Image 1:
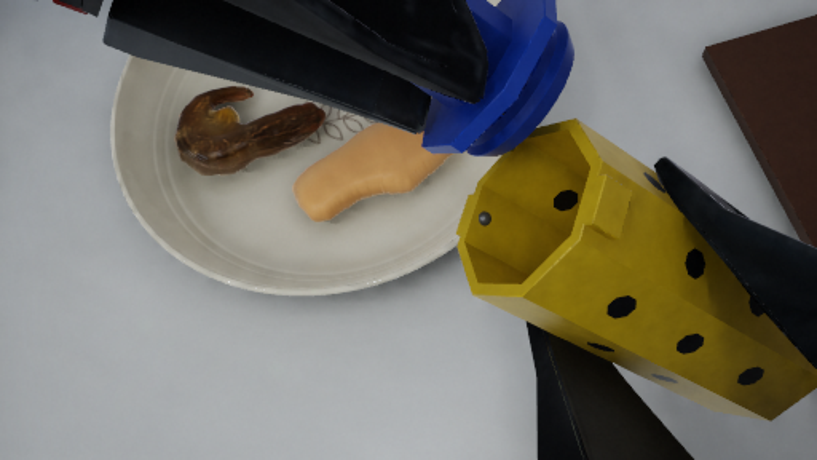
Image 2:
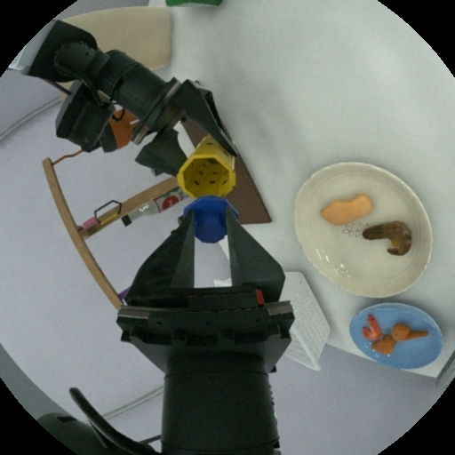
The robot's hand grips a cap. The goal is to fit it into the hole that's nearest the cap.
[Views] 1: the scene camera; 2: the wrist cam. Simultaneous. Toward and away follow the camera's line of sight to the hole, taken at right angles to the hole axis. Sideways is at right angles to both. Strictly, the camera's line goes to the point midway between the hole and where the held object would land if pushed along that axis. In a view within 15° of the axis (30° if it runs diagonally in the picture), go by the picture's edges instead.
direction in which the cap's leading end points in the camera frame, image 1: [0.81, 0.49, 0.33]
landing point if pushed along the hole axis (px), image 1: (546, 111)
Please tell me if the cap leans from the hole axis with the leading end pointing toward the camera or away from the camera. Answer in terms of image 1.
toward
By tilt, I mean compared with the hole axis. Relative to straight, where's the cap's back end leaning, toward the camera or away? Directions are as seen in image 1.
It's leaning away from the camera.
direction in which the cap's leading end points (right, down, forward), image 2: [-0.08, -0.71, 0.70]
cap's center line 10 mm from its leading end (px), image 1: (495, 76)
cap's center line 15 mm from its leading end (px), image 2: (210, 221)
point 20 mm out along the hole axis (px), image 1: (460, 172)
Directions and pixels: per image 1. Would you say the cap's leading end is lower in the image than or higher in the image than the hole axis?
higher
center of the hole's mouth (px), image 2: (206, 179)
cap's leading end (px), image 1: (526, 98)
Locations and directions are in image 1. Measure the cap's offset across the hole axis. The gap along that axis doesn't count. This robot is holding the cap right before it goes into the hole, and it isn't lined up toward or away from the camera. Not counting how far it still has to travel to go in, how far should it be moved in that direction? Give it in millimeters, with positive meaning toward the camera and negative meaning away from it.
+14.4 mm
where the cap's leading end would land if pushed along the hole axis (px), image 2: (210, 206)
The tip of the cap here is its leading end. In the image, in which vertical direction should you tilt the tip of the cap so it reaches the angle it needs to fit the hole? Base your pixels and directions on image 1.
Up
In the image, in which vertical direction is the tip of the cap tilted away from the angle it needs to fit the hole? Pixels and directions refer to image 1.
Down
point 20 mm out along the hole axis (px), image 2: (202, 190)
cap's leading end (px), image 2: (210, 210)
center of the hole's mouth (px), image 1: (522, 207)
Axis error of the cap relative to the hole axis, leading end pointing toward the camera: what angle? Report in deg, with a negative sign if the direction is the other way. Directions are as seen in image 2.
4
